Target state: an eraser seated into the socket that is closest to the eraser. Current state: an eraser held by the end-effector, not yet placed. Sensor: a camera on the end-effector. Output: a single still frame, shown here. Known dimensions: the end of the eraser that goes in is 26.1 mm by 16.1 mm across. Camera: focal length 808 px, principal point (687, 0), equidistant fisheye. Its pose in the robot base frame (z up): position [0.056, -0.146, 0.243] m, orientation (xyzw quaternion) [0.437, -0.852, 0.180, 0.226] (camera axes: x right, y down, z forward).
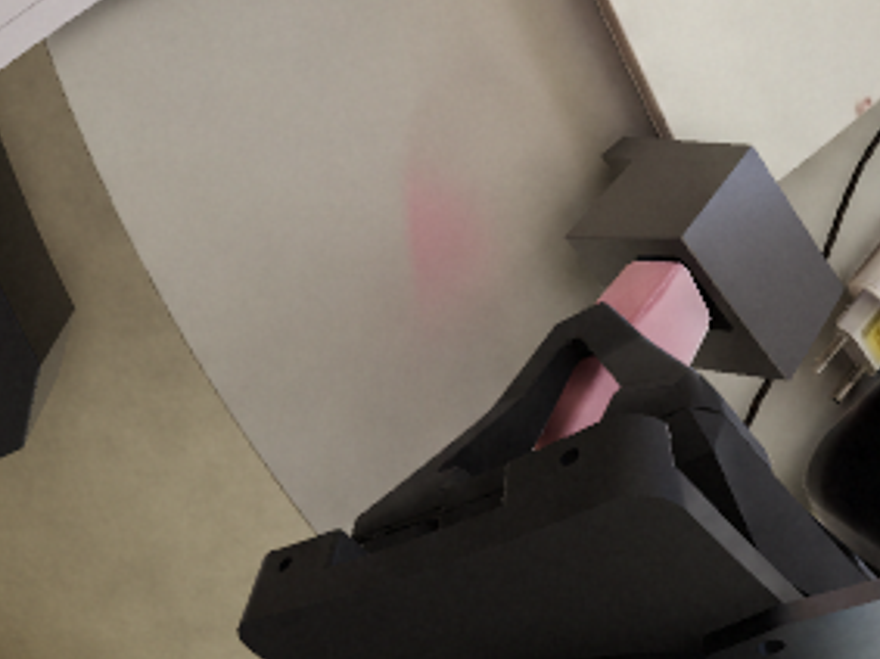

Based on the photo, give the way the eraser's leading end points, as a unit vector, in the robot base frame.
[-0.01, -0.93, -0.36]
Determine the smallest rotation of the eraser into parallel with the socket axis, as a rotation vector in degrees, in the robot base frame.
[-9, 0, 0]
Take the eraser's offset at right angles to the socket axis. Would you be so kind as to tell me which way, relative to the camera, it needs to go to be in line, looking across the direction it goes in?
Away from the camera
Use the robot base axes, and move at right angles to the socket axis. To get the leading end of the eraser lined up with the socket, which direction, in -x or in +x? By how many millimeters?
7.3 mm -x
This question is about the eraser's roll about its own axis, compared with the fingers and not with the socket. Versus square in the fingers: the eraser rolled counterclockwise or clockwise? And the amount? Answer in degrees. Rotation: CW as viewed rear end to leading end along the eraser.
10 degrees clockwise
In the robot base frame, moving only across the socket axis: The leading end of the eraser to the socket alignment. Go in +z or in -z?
-z
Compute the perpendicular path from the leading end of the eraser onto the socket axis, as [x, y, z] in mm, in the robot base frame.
[-7.3, 1.0, -4.6]
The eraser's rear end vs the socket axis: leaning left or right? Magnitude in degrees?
4 degrees right
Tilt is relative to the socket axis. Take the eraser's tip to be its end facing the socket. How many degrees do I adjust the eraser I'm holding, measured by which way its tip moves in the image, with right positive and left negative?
4°
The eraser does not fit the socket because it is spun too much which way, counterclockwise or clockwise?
clockwise
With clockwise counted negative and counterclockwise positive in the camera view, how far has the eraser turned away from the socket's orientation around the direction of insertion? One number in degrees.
-10°
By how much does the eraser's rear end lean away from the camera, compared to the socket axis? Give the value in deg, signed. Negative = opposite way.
-7
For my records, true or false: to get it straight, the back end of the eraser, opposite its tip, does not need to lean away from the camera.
False
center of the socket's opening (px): (684, 294)
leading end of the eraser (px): (674, 285)
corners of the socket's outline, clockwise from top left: (632, 255), (680, 256), (737, 332), (688, 327)
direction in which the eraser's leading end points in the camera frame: [0.43, -0.47, 0.77]
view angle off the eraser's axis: 56 degrees
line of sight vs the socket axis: 64 degrees
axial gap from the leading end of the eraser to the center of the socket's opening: 3.7 mm
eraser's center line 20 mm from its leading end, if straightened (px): (629, 343)
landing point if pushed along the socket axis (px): (682, 275)
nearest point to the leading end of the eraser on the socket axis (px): (677, 304)
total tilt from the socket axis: 9 degrees
